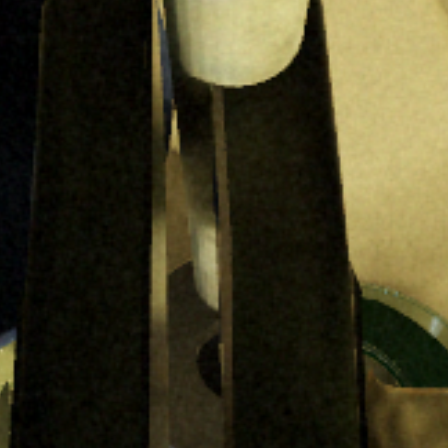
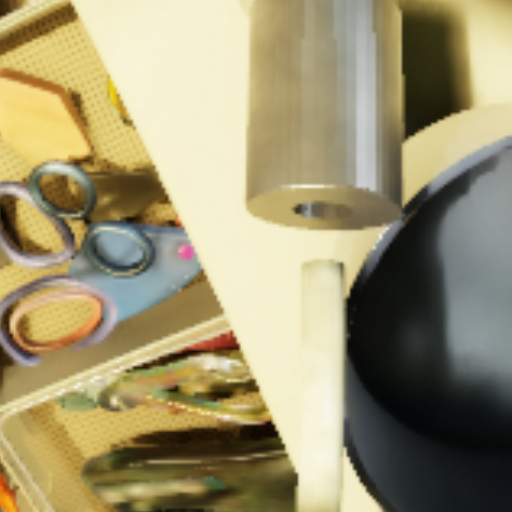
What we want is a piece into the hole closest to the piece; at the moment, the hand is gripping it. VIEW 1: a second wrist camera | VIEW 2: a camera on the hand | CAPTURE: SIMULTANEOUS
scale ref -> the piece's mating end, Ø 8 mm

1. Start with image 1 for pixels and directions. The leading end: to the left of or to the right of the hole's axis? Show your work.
Leading end at (229, 280), hole at (241, 357)
Gap along the axis ≈ 7.5 mm
Pushed straight in, it lands at (227, 289)
Its miss has a component of 13.3 px to the left
Scale that way ≈ 8.27 px/mm
Offset = 13.3 / 8.27 = 1.6 mm
Answer: Left
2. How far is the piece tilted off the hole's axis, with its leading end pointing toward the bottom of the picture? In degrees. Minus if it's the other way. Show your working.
Leading end at (229, 280)
50 mm back along its center line: (231, 166)
If it were straight, that would be at (251, 187)
The difference has a component of 21.0 px toward the top of the picture
At about 12.06 px/mm, that's 21.0 / 12.06 = 1.7 mm
Its tail end leans asin(1.7 / 50) = 2° that way, so its leading end points toward the bottom of the picture
Answer: 2
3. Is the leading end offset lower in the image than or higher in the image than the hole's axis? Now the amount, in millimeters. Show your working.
Leading end at (229, 280), hole at (241, 357)
Gap along the axis ≈ 7.5 mm
Pushed straight in, it lands at (227, 289)
Its miss has a component of 68.5 px toward the top of the picture
Scale that way ≈ 8.22 px/mm
Offset = 68.5 / 8.22 = 8.3 mm
Answer: Higher, 8.3 mm
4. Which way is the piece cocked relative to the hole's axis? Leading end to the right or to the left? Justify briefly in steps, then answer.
Leading end at (229, 280)
50 mm back along its center line: (231, 166)
If it were straight, that would be at (251, 187)
The difference has a component of 19.6 px to the left
At about 12.44 px/mm, that's 19.6 / 12.44 = 1.6 mm
Its tail end leans asin(1.6 / 50) = 2° that way, so its leading end points to the right
Answer: Right
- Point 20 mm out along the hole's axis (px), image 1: (249, 340)
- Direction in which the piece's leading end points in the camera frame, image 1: [0.02, 0.27, 0.96]
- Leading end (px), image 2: (322, 263)
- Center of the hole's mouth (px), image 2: (323, 210)
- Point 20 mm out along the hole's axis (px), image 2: (321, 323)
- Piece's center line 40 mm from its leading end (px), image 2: (320, 484)
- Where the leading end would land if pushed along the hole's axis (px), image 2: (323, 223)
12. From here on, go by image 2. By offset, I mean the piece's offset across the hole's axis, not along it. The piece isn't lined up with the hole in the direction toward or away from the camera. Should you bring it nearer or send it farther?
Nearer
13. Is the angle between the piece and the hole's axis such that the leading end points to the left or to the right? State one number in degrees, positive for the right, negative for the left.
-1
